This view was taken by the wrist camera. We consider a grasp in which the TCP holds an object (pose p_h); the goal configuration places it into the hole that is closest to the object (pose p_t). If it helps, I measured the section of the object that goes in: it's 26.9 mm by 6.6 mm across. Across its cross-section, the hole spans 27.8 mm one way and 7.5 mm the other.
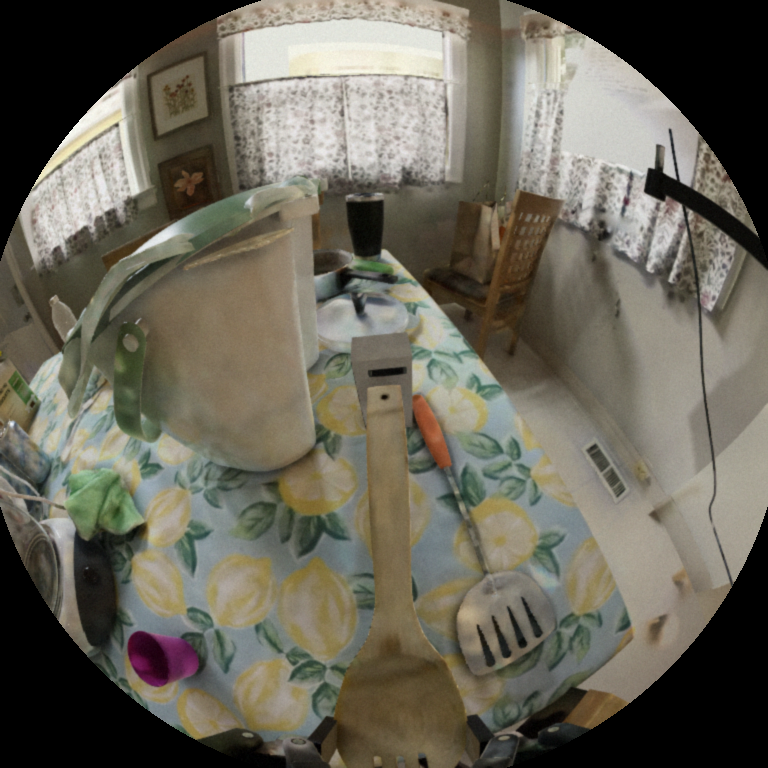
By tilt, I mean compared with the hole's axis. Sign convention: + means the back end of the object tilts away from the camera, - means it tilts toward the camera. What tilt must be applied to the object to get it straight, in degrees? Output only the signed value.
+2.2
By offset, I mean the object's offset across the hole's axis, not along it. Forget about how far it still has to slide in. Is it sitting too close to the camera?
Yes
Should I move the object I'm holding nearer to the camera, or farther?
I should move it farther.
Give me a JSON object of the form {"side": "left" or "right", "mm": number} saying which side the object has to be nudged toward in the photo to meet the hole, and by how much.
{"side": "right", "mm": 4.3}
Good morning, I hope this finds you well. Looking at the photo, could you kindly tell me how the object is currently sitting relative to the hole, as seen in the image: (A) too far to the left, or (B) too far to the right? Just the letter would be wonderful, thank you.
A
